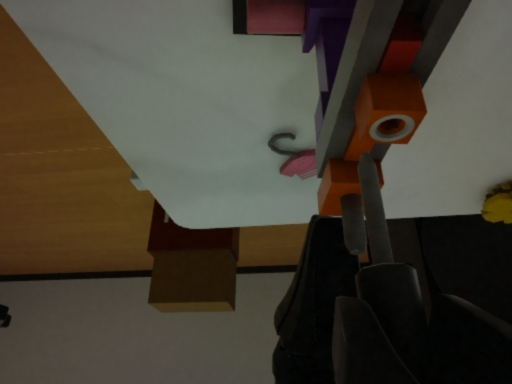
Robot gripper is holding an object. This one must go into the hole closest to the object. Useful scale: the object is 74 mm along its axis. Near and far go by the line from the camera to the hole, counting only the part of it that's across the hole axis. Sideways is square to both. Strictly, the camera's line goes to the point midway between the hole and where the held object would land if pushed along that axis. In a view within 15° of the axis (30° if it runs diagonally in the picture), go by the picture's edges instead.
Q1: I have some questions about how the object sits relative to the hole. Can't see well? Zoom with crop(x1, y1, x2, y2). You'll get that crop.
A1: crop(320, 120, 460, 260)
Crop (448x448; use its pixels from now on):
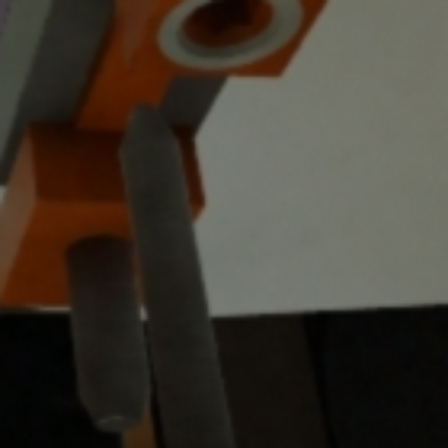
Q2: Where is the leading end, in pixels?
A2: [141, 106]
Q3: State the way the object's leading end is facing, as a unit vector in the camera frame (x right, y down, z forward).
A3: [-0.03, -0.90, 0.44]
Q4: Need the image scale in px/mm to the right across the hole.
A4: 9.8
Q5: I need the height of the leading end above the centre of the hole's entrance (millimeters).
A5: 9.4
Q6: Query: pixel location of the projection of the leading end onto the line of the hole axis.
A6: [243, 99]
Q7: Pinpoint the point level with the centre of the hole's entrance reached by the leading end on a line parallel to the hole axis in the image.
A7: [131, 35]
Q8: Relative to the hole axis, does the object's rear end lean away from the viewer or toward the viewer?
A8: Away
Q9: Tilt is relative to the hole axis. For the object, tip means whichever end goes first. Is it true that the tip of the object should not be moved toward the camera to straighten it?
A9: Yes
